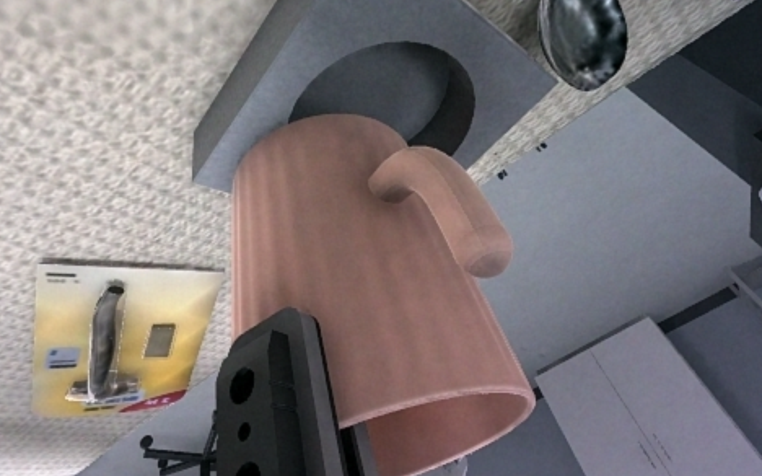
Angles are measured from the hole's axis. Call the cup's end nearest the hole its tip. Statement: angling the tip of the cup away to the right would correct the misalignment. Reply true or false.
false
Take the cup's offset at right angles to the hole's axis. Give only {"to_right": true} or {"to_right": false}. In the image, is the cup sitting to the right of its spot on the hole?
{"to_right": false}
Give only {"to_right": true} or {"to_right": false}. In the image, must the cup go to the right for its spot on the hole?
{"to_right": true}
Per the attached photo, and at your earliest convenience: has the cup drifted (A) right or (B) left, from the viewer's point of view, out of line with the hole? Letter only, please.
B
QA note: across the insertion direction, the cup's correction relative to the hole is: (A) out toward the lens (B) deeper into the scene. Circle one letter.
A
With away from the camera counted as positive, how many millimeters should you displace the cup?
-15 mm
